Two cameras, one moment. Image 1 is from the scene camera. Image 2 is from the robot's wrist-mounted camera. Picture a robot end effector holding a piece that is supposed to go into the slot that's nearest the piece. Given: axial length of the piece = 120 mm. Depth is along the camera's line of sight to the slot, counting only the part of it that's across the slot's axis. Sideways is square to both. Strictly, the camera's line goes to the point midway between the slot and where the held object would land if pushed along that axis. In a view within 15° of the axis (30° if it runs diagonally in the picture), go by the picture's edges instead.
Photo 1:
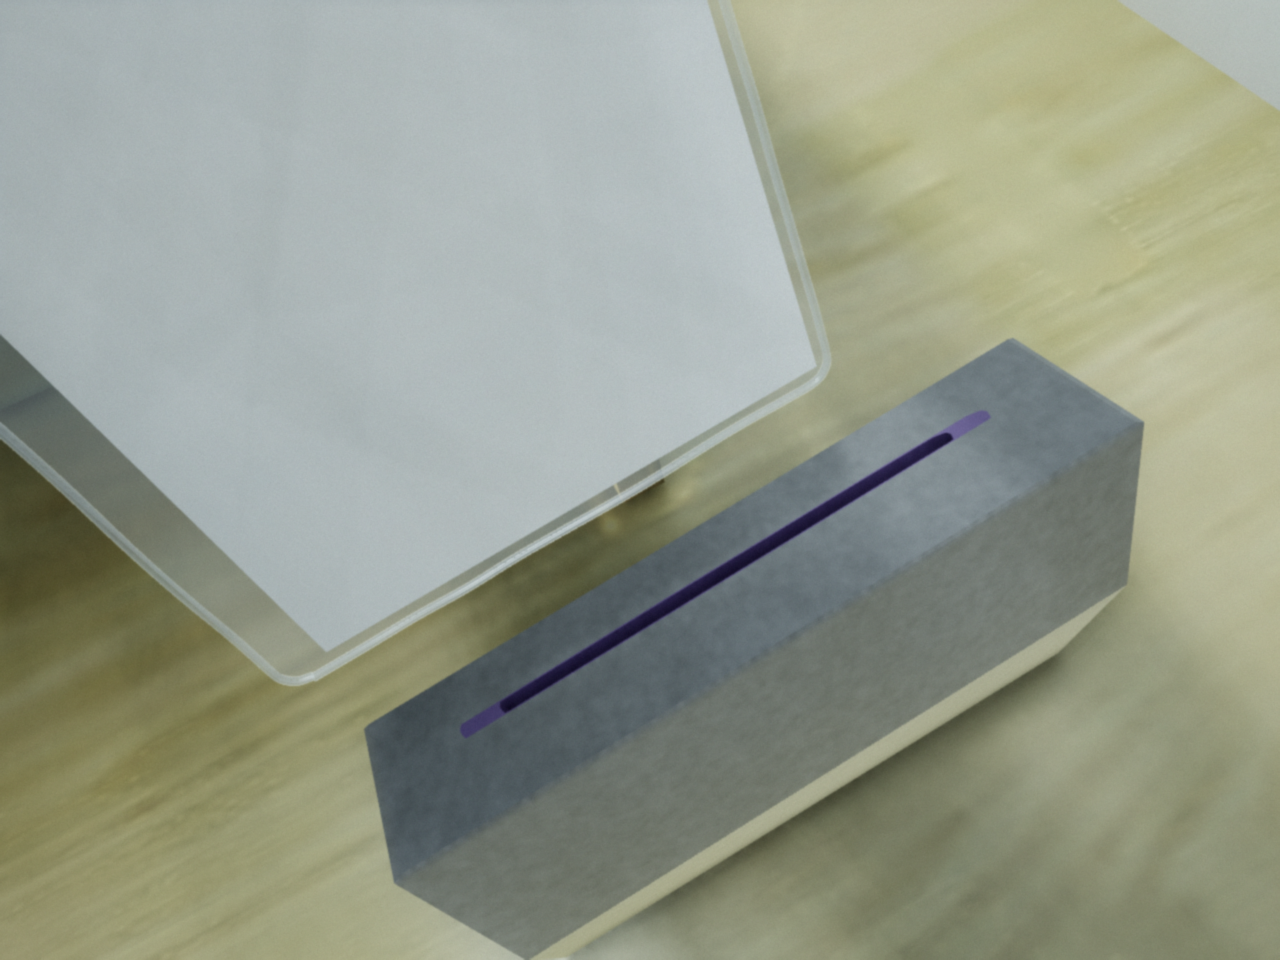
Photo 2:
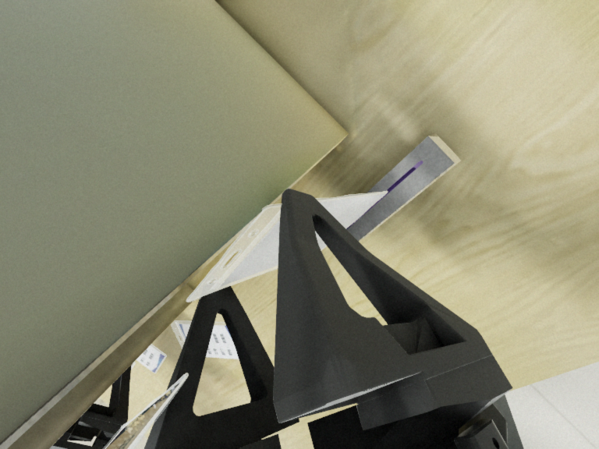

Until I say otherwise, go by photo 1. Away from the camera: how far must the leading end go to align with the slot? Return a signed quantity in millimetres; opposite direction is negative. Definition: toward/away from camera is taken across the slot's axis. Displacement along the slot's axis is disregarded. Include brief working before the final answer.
Photo 1: leading end at (572, 531), slot at (729, 568)
Photo 2: leading end at (351, 224), slot at (375, 201)
Let g be the gap along the axis, d the offset away from photo 1's camera, and s the offset to the right in photo 1
s ≈ -15.7 mm
In photo 1 it looks 11.7 mm out along the axis: 0.62 g + 0.78 d + 0.08 s = 11.7
In photo 2 it looks 7.4 mm across the axis (down is positive): -0.97 d - 0.23 s = 7.4
Solving: g = 25.8 mm, d = -3.9 mm
=> 3.9
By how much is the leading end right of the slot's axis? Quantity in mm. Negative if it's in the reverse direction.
-15.7
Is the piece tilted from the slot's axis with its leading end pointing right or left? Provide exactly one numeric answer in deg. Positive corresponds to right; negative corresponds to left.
0
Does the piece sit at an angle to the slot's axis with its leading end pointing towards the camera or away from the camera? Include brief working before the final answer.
If it were straight, the piece would be seen about 46° from end-on
It's seen about 51° from end-on
Its back end leans 51 - 46 = 5° away from the camera, so its leading end points towards the camera
=> Towards
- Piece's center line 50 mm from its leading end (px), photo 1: (322, 137)
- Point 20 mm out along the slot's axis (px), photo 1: (688, 479)
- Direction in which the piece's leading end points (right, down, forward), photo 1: [0.37, 0.70, 0.62]
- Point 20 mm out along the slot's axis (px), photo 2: (366, 206)
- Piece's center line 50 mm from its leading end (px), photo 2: (312, 235)
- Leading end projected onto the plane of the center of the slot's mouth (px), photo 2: (364, 217)
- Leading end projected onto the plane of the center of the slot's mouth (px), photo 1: (644, 641)
